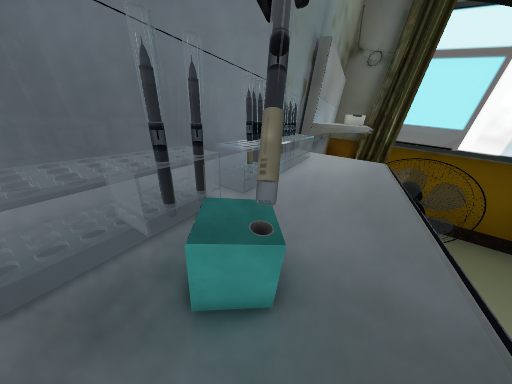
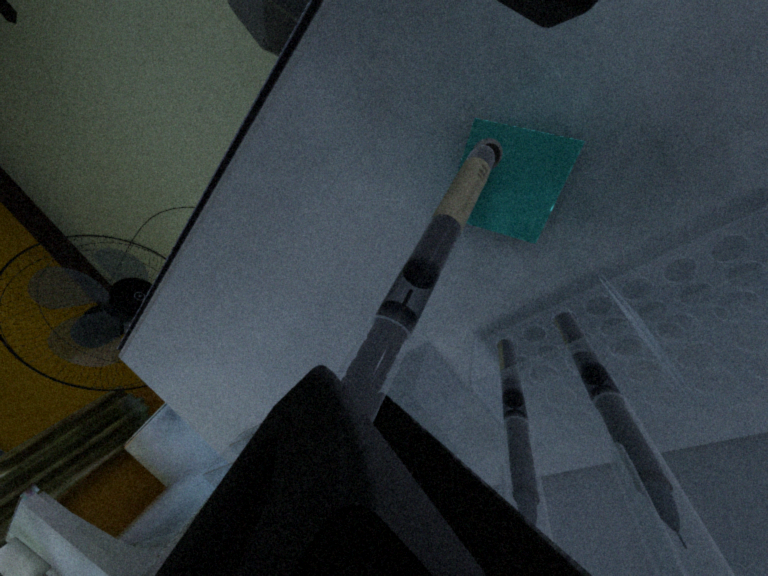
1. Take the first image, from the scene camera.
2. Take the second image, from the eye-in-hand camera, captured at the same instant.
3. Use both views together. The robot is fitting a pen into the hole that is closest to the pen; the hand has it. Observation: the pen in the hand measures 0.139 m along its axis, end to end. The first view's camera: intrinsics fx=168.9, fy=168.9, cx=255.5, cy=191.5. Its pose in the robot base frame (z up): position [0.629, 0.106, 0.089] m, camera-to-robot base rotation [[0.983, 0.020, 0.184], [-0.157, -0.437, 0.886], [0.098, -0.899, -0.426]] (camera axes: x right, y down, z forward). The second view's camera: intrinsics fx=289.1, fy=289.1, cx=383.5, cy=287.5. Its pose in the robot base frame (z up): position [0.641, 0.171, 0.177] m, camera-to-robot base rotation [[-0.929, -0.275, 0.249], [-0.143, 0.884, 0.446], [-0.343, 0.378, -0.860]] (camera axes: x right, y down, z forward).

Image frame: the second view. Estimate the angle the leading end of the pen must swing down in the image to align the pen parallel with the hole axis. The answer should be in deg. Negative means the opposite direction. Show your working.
Leading end at (483, 155)
50 mm back along its center line: (436, 242)
If it were straight, that would be at (473, 152)
The difference has a component of 93.5 px down in the image
At about 4.05 px/mm, that's 93.5 / 4.05 = 23.1 mm
Its back end leans asin(23.1 / 50) = 28° that way, so its leading end points up in the image
=> 28

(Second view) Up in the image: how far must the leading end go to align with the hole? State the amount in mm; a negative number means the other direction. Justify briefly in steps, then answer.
Leading end at (483, 155), hole at (486, 154)
Gap along the axis ≈ 12.0 mm
Pushed straight in, it lands at (484, 156)
Its miss has a component of 1.1 px down in the image
Scale that way ≈ 2.7 px/mm
Offset = 1.1 / 2.7 = 0.4 mm
=> 0.4

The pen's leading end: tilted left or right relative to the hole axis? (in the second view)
Right
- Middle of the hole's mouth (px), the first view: (261, 227)
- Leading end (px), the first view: (265, 205)
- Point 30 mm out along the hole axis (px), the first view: (269, 167)
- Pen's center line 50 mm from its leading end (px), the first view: (274, 99)
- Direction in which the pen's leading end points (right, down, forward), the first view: [-0.09, 0.99, -0.07]
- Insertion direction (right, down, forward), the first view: [-0.10, 0.90, 0.43]
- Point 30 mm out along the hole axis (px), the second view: (482, 153)
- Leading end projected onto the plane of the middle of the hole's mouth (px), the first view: (262, 226)
